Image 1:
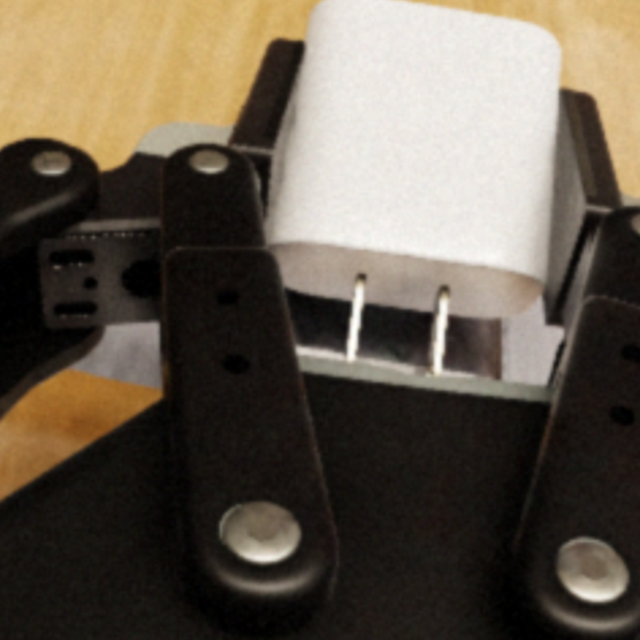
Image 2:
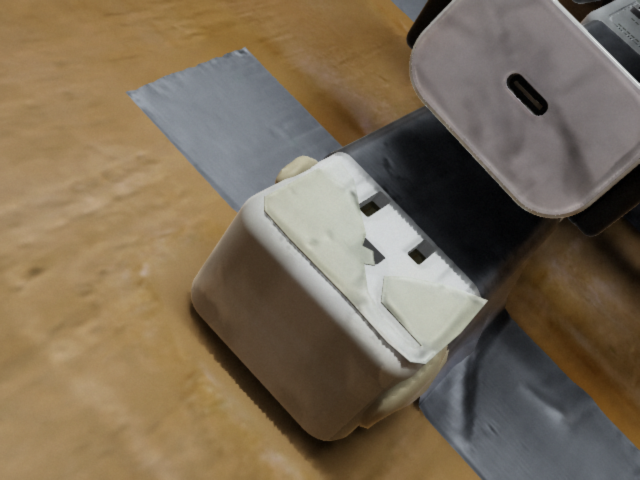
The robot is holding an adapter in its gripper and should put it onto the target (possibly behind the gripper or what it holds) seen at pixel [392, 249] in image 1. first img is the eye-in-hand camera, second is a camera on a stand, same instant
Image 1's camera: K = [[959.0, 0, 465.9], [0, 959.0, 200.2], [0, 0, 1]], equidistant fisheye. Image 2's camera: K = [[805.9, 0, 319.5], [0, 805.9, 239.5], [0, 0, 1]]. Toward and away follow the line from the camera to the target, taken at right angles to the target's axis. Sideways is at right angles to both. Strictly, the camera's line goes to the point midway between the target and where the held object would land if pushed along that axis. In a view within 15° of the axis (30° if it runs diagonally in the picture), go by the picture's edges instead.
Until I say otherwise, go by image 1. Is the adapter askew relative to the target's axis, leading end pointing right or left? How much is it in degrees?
0°
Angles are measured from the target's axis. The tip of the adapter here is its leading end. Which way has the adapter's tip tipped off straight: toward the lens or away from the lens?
Away from the lens, by 20°.
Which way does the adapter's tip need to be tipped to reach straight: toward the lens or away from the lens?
Toward the lens, by 20°.
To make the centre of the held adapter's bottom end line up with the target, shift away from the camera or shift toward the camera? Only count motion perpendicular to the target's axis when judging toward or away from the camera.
Toward
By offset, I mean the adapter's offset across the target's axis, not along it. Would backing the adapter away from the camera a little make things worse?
Yes
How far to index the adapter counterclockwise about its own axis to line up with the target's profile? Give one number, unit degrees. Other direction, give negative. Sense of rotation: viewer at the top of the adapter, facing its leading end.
+1
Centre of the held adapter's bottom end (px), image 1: (407, 192)
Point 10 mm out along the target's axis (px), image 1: (402, 214)
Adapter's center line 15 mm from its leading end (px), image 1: (418, 157)
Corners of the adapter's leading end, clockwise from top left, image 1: (329, 73), (512, 102), (494, 322), (291, 293)
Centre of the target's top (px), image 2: (462, 181)
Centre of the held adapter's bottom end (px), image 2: (486, 148)
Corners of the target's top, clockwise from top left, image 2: (339, 148), (446, 95), (566, 210), (484, 293)
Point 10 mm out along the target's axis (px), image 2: (491, 149)
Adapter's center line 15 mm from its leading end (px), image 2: (544, 95)
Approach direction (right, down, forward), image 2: [-0.48, 0.61, 0.63]
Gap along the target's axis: 11.4 mm
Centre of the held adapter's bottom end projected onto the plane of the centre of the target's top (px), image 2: (453, 185)
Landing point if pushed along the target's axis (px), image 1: (396, 233)
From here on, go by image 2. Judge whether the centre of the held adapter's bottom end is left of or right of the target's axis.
Left
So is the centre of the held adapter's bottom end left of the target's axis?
Yes
